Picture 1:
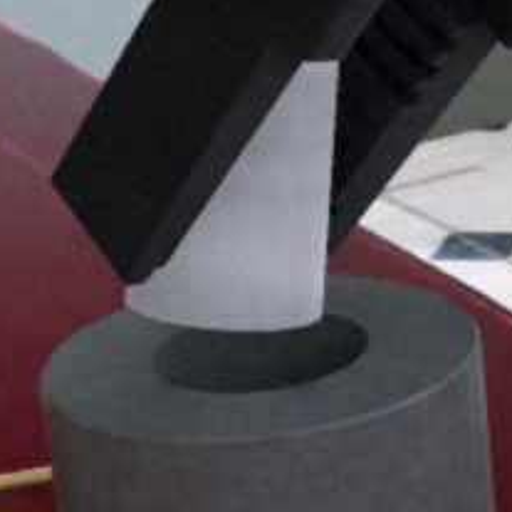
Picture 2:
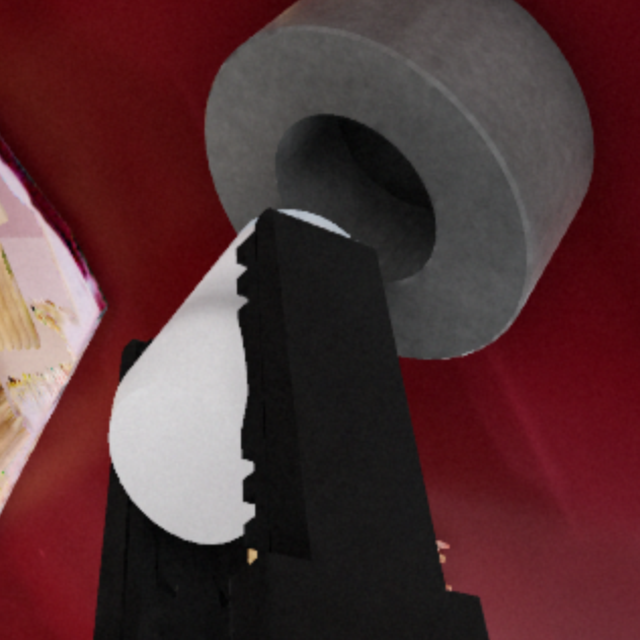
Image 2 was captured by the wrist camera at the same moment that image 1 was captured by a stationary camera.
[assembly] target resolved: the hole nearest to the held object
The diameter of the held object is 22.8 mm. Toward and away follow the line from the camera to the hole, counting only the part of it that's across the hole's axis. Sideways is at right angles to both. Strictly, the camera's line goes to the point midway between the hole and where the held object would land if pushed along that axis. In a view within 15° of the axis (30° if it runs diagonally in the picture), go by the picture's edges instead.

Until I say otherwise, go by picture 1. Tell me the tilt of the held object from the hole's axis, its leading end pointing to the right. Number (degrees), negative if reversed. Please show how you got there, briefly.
Leading end at [223, 306]
10 mm back along its center line: [230, 220]
If it were straight, that would be at [214, 223]
The difference has a component of 16.5 px to the right
At about 8.93 px/mm, that's 16.5 / 8.93 = 1.8 mm
Its back end leans asin(1.8 / 10) = 10° that way, so its leading end points to the left
=> -10
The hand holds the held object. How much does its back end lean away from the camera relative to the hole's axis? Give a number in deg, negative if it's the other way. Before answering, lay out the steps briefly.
If it were straight, the held object would be seen about 70° from end-on
It's seen about 77° from end-on
Its back end leans 77 - 70 = 7° further from the camera, so its leading end points nearer to the camera
=> 7
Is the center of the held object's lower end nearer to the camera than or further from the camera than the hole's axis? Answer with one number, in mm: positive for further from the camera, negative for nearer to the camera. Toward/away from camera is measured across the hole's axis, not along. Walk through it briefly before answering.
Picture 1: leading end at [223, 306], hole at [259, 350]
Picture 2: leading end at [304, 287], hole at [351, 199]
Let g be the gap along the axis, d the offset away from picture 1's camera, and s the offset to the right in picture 1
s ≈ -3.6 mm
In picture 1 it looks 5.3 mm out along the axis: 0.93 g + 0.36 d = 5.3
In picture 2 it looks 12.6 mm out along the axis: 0.75 g - 0.5 d - 0.43 s = 12.6
Solving: g = 9.0 mm, d = -8.6 mm
=> -8.6
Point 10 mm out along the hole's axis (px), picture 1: [250, 269]
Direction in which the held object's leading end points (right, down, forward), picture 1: [-0.09, 0.98, 0.17]
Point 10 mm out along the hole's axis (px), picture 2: [312, 244]
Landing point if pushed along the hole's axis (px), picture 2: [338, 246]
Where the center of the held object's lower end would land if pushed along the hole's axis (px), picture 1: [231, 380]
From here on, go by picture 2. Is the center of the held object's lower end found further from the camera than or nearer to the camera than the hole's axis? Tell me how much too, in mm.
8.9 mm further
